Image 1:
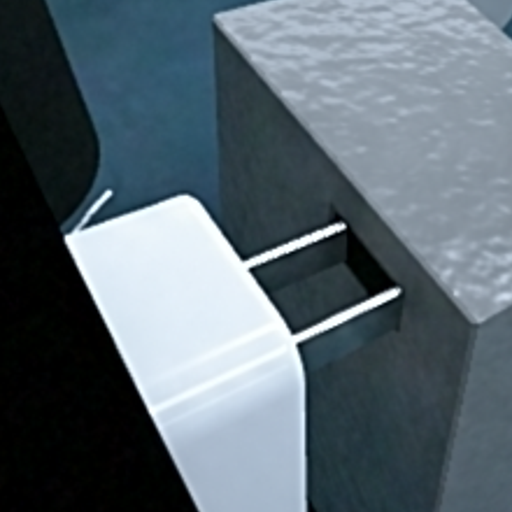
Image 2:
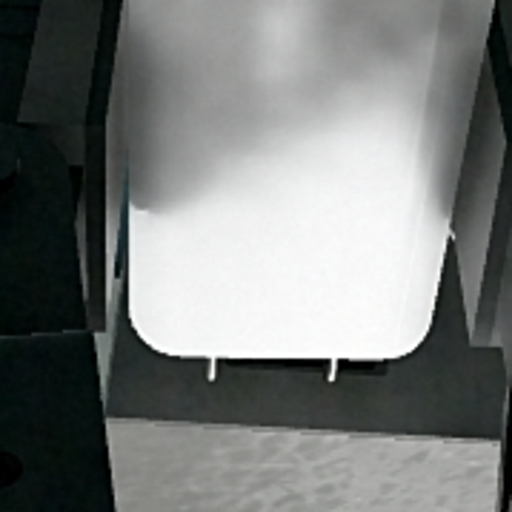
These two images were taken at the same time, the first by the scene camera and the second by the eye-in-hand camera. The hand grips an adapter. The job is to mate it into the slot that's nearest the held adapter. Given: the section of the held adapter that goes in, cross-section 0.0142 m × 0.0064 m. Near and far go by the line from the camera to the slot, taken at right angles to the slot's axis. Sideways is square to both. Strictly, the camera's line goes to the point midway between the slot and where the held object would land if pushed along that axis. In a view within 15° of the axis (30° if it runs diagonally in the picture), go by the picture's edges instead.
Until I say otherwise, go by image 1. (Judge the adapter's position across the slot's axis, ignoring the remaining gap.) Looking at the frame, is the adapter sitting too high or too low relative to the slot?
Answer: Too low

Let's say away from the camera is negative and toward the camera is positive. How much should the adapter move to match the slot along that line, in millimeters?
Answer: -5.4 mm

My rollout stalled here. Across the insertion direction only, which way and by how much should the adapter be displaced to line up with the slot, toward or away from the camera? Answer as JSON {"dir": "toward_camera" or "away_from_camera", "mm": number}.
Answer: {"dir": "away_from_camera", "mm": 5.4}

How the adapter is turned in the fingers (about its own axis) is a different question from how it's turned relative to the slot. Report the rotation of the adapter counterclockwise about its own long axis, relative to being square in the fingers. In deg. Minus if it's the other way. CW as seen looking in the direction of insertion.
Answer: +2

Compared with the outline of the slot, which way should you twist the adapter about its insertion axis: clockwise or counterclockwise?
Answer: Twist it clockwise.
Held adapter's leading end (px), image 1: (371, 272)
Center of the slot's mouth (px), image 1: (363, 266)
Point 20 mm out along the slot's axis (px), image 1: (210, 337)
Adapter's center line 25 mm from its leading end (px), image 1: (162, 366)
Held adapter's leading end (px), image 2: (269, 358)
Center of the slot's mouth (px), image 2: (307, 339)
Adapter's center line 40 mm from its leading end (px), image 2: (293, 101)
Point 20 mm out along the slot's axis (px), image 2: (317, 222)
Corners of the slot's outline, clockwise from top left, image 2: (241, 309), (375, 317), (375, 370), (237, 362)
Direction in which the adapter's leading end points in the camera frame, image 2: [-0.05, 0.74, 0.67]
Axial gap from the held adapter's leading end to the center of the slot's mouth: 0.16 cm
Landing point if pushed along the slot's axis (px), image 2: (269, 367)
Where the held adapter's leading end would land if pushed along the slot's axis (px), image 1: (382, 266)
